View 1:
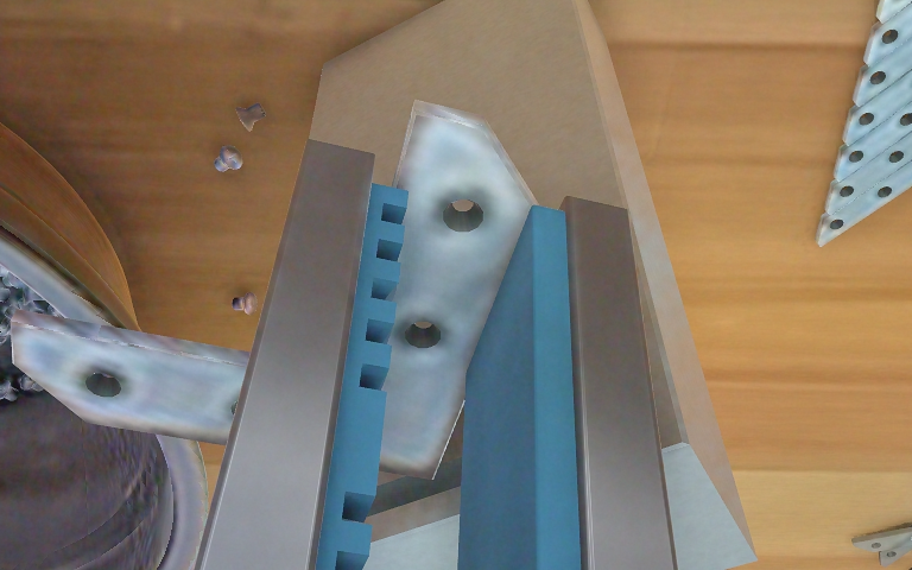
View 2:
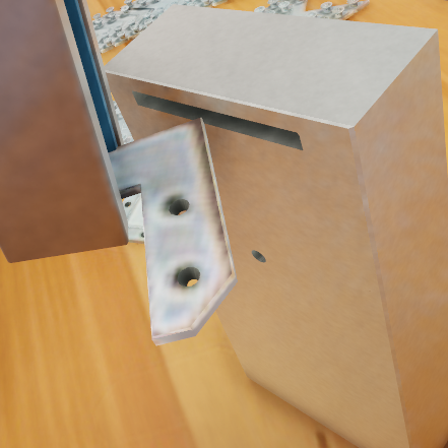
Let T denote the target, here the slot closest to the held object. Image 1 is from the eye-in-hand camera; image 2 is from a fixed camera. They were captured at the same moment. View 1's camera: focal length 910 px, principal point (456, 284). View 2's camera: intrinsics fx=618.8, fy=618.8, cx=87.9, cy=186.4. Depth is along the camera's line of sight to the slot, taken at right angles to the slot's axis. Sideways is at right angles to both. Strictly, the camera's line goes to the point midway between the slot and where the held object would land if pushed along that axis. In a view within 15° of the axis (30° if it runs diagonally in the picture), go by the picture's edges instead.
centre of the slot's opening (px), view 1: (436, 479)
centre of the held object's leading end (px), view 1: (433, 474)
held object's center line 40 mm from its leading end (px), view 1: (205, 229)
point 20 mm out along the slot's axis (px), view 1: (341, 376)
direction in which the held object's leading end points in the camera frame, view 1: [0.50, 0.66, 0.56]
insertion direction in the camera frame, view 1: [0.47, 0.65, 0.59]
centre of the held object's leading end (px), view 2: (202, 120)
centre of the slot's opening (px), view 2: (207, 117)
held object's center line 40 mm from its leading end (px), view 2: (62, 276)
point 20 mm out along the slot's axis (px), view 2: (138, 187)
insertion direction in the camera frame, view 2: [0.68, -0.66, 0.32]
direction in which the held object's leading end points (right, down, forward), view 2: [0.65, -0.69, 0.31]
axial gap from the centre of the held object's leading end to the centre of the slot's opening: 1 mm
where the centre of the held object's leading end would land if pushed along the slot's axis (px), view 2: (206, 116)
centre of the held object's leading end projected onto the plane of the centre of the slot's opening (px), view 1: (438, 479)

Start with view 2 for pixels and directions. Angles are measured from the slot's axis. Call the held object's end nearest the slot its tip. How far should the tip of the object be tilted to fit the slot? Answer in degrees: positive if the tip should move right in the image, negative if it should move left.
+2°

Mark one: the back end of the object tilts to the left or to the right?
right

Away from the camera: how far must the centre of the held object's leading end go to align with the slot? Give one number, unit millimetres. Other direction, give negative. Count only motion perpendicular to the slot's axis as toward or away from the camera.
0

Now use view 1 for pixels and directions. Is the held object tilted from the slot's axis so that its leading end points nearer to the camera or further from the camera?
nearer
